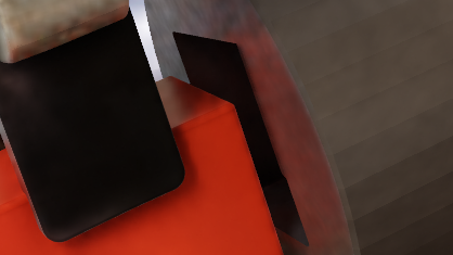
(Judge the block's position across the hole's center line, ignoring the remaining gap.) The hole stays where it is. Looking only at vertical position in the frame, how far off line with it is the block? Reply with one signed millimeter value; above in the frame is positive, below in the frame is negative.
-4.8 mm
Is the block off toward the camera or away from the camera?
away from the camera
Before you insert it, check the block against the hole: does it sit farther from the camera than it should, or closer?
Farther
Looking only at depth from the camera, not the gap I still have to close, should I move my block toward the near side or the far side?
Toward the near side.
